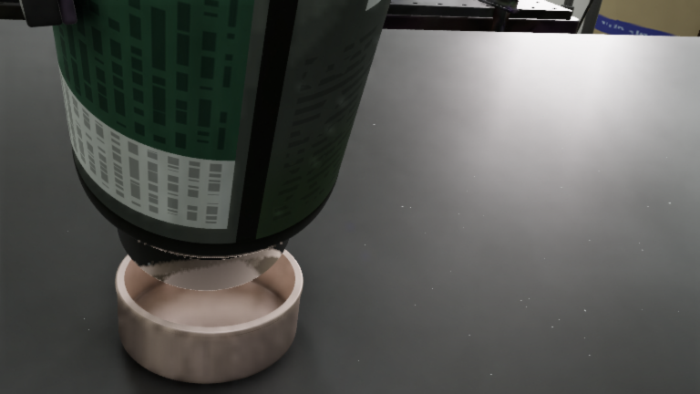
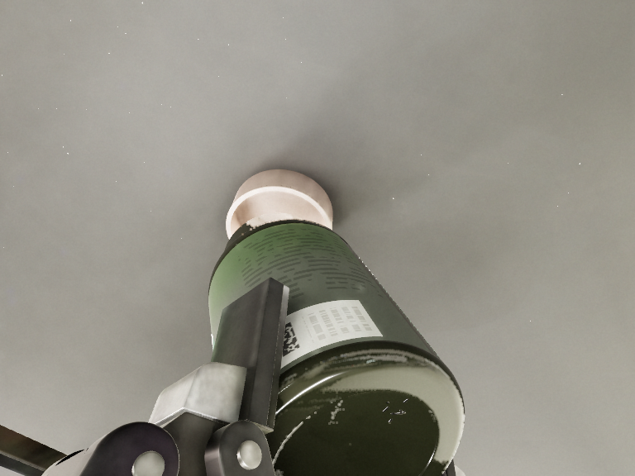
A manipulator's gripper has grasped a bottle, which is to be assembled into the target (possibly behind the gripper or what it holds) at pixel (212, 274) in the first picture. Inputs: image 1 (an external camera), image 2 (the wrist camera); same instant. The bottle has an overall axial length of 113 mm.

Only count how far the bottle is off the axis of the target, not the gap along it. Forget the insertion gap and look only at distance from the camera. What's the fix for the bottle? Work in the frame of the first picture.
Move it toward the camera.
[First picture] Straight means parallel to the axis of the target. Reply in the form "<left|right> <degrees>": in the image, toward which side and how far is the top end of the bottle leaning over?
right 2.3
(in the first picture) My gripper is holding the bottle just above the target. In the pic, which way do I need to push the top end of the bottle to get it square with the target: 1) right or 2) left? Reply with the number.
2
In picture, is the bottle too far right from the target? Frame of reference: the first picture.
No
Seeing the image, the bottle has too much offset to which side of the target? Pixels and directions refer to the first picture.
The left
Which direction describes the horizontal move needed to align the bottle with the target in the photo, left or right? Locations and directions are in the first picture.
Right
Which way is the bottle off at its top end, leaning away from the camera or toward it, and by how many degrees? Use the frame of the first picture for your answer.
Toward the camera, 23.3°
